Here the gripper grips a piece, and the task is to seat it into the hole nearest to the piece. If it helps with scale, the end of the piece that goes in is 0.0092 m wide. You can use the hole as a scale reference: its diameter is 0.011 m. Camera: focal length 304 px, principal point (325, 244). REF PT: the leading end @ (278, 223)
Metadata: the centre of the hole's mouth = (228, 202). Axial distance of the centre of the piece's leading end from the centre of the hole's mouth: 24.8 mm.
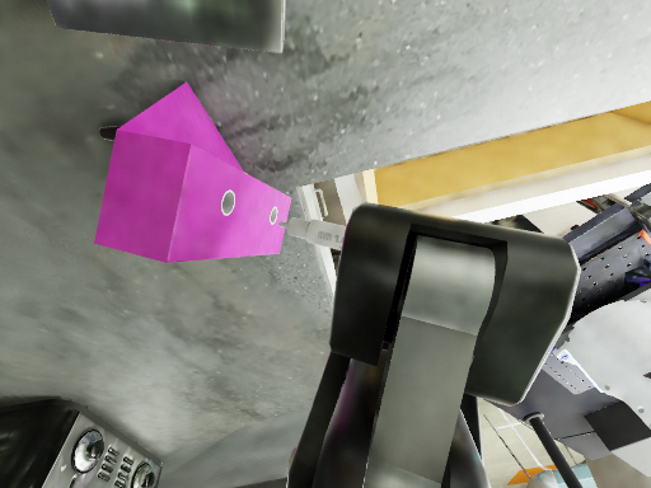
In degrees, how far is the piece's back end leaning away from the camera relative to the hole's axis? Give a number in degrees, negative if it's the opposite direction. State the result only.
-4
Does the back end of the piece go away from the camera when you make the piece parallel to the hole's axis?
yes
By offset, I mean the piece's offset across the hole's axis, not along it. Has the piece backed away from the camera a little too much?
Yes
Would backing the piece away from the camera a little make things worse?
Yes
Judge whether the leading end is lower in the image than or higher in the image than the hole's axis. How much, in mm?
lower, 4.6 mm
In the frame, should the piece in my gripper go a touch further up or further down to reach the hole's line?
up
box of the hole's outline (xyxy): [222, 191, 234, 213]
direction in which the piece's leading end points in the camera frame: [-0.94, -0.23, 0.25]
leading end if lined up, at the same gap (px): (275, 213)
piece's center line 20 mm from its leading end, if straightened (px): (316, 231)
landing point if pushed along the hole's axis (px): (234, 213)
